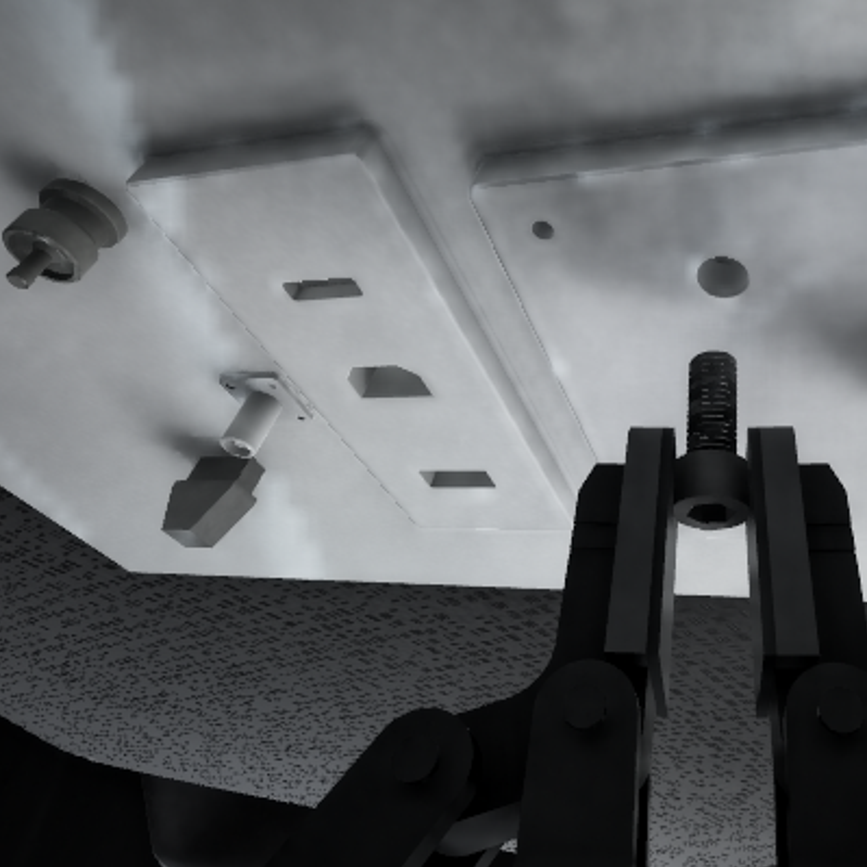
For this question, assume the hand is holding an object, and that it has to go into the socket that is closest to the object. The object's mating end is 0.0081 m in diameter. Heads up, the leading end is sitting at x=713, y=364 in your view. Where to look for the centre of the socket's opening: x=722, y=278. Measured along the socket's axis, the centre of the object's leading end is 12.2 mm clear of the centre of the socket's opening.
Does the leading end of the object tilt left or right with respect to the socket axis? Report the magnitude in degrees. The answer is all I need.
6.8° left
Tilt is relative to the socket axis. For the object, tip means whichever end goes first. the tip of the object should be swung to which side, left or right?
right
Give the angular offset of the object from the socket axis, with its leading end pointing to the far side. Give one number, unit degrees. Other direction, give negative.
-6.6
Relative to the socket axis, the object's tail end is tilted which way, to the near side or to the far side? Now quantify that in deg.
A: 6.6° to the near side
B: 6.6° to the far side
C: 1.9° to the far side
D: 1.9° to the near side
B
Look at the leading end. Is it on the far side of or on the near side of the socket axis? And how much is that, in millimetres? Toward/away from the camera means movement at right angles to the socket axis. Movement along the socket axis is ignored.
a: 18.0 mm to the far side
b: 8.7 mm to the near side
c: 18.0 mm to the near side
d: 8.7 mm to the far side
d
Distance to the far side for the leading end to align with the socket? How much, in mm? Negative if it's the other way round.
-8.7
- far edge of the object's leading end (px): x=710, y=377
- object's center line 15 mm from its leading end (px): x=711, y=439
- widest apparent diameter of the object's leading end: 48 px
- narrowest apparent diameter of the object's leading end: 28 px
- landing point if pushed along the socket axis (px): x=721, y=315
